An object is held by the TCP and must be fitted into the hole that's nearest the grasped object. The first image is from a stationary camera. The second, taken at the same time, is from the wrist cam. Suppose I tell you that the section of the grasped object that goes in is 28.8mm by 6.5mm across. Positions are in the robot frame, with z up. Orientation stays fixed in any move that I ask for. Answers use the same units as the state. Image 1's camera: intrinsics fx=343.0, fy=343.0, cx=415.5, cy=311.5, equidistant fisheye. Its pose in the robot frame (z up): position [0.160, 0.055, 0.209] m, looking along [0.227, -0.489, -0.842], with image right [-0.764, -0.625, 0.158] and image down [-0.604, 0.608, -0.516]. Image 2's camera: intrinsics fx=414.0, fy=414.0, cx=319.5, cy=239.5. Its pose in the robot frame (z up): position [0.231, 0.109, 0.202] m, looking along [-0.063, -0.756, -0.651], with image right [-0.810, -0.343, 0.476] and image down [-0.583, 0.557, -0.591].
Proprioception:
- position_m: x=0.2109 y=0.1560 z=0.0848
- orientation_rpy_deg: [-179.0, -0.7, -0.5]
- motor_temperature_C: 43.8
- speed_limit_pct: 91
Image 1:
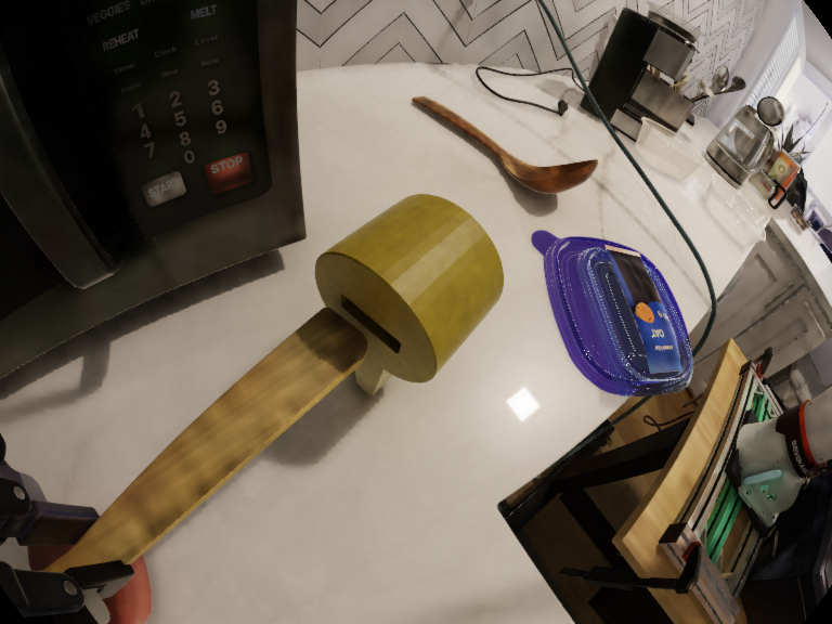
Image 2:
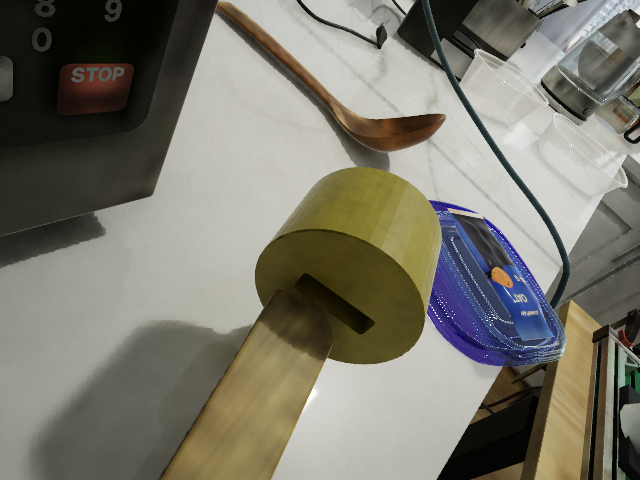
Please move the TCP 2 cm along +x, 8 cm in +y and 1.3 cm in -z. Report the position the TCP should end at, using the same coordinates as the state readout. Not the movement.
x=0.2309 y=0.2360 z=0.0718

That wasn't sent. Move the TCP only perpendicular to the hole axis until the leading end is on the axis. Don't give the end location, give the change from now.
x=-0.0064 y=0.0000 z=0.0076
